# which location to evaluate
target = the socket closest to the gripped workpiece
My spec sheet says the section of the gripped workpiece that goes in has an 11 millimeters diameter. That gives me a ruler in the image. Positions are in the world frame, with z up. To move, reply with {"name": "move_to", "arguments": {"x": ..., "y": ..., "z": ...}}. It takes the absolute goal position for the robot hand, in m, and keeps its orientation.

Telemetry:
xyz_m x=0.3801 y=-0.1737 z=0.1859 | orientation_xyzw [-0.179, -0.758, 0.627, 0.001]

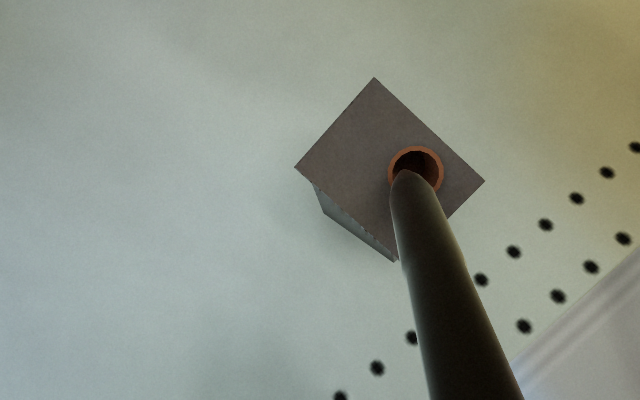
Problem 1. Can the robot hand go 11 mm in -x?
{"name": "move_to", "arguments": {"x": 0.3691, "y": -0.1737, "z": 0.1859}}
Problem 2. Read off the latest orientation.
[-0.179, -0.758, 0.627, 0.001]
